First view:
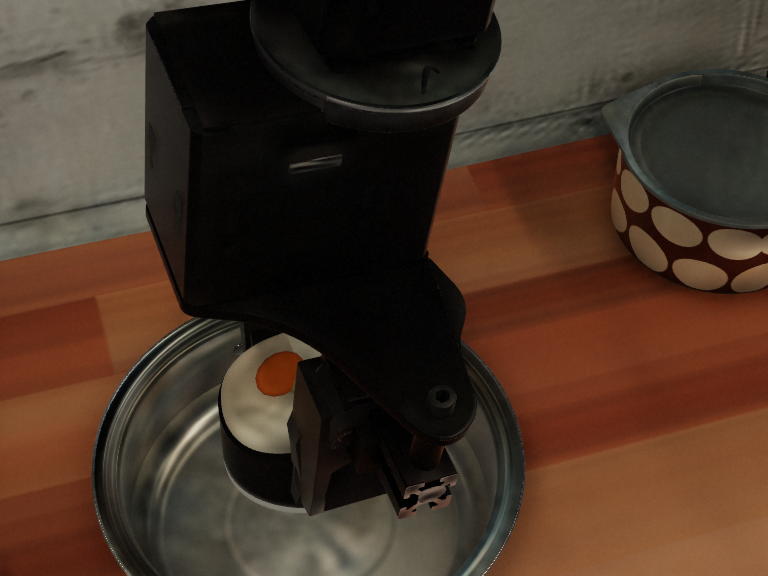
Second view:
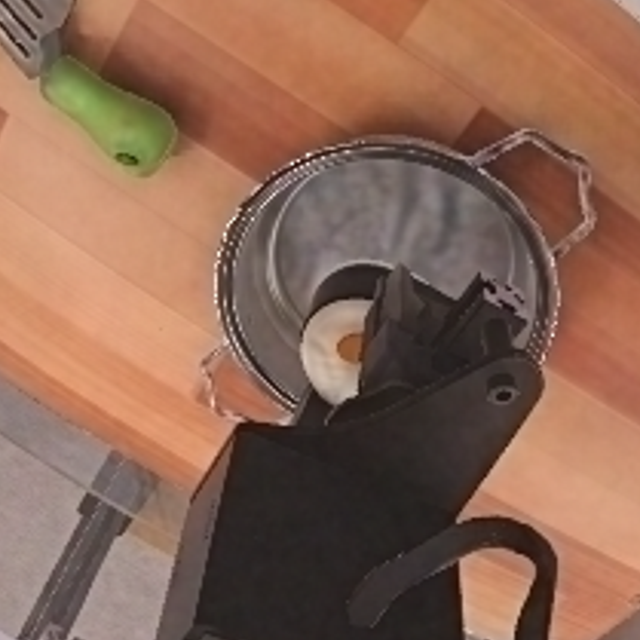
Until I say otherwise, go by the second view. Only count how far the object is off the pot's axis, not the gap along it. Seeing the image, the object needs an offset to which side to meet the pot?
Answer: The right
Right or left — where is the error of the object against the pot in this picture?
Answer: Left
